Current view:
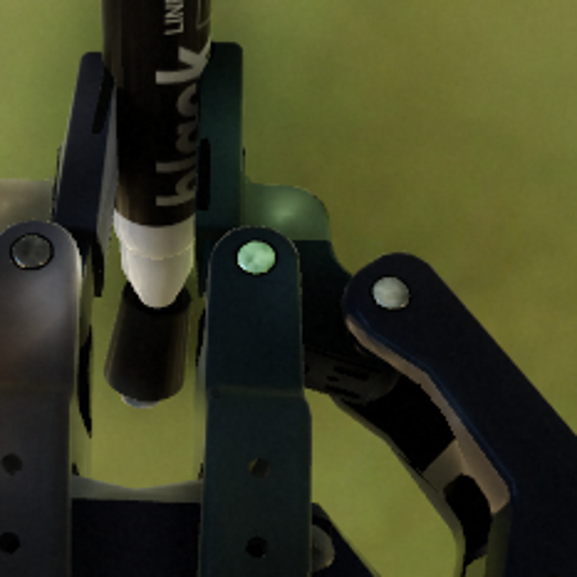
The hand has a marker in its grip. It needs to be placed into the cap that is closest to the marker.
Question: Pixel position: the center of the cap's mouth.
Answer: (156, 295)

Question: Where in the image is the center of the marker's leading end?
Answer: (157, 293)

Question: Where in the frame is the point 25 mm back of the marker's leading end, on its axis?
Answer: (156, 208)

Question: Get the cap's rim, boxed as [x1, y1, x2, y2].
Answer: [123, 275, 190, 316]

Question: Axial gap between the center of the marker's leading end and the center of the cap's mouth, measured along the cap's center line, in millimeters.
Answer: 3 mm

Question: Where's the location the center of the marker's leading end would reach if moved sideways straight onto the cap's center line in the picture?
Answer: (158, 284)

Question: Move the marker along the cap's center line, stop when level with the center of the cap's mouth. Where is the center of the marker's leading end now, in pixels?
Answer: (155, 304)

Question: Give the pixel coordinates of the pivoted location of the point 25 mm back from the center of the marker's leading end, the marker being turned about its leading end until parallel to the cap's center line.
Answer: (174, 191)

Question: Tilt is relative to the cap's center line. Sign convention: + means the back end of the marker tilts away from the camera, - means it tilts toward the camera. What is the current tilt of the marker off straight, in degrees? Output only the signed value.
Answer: -14

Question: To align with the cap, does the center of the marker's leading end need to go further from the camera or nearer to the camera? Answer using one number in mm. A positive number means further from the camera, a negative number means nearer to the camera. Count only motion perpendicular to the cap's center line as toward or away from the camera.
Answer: 3

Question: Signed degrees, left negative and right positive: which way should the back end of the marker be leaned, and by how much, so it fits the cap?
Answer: +6°

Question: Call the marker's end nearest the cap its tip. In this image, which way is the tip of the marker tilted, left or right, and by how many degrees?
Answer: Right, 6 degrees
